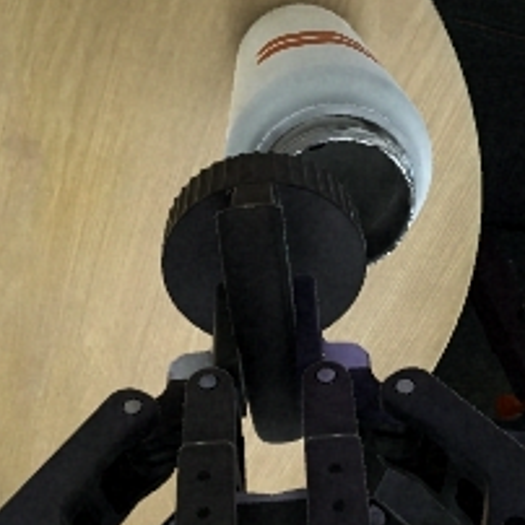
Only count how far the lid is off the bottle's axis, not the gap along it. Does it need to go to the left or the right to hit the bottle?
right
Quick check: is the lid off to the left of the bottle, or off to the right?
It's off to the left.
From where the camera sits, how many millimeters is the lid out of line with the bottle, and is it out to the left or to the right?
29.2 mm, to the left
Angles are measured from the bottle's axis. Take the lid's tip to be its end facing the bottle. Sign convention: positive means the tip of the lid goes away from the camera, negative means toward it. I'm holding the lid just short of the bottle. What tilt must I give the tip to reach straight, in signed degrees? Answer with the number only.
6
